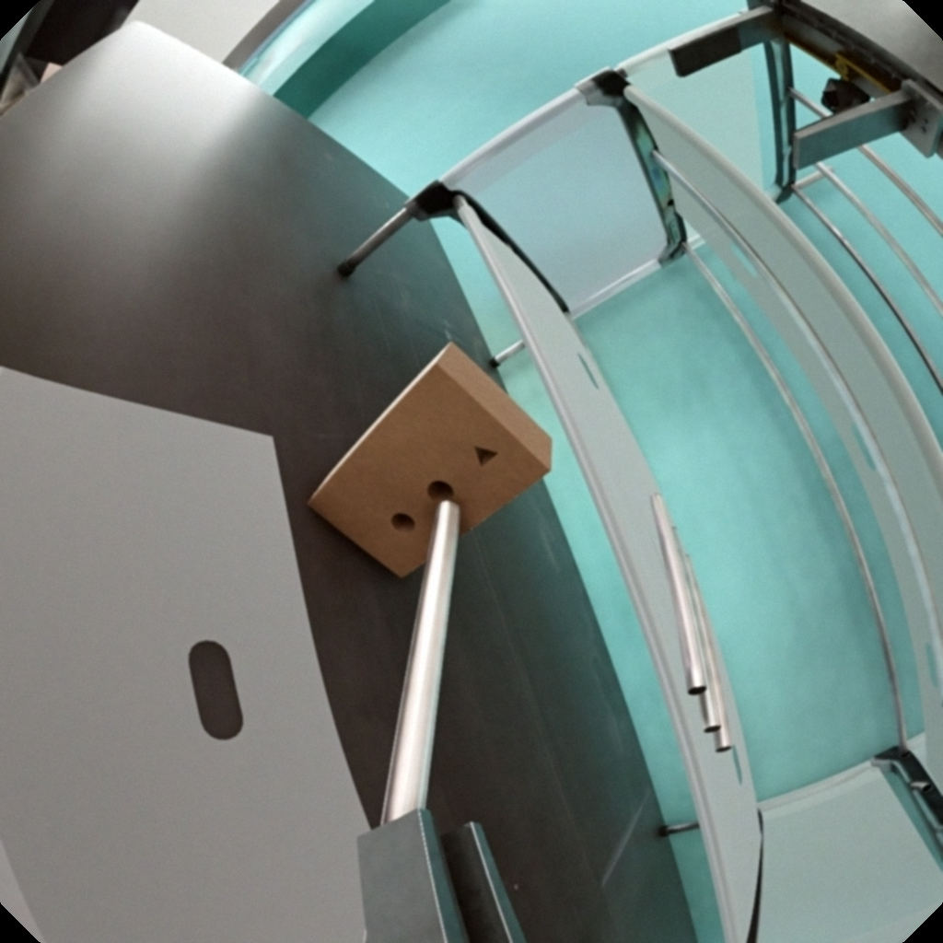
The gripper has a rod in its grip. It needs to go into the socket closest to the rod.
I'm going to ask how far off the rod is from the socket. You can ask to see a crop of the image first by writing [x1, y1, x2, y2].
[390, 470, 510, 590]
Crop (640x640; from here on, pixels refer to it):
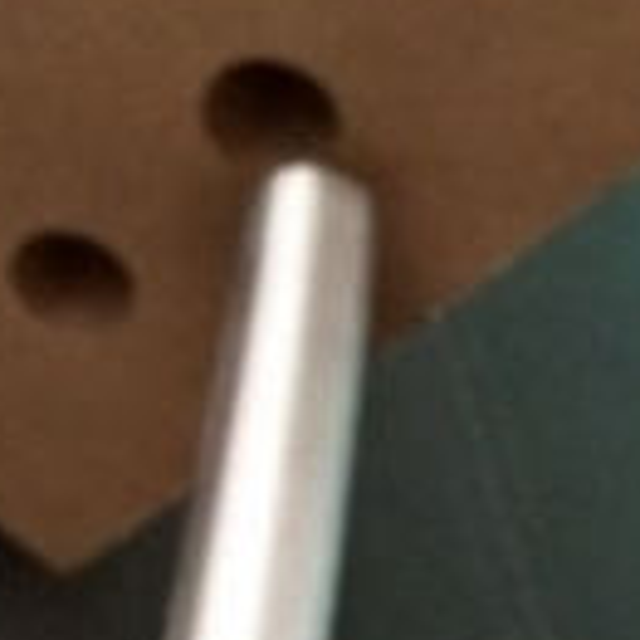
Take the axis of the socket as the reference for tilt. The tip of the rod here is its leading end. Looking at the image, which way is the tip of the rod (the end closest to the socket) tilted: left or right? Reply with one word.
left
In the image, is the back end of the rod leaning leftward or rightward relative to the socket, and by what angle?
Rightward, 7°
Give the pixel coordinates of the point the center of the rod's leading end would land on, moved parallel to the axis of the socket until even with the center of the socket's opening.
(321, 194)
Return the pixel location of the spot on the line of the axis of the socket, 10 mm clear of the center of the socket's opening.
(244, 186)
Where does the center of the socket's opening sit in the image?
(270, 118)
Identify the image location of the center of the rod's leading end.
(312, 218)
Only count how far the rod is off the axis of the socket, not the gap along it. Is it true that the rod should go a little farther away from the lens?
No
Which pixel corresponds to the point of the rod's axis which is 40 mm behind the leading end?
(259, 560)
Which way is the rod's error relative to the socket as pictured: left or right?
Right
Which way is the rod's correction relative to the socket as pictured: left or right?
Left
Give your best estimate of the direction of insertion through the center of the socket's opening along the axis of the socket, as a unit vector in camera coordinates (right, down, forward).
[0.17, -0.54, 0.83]
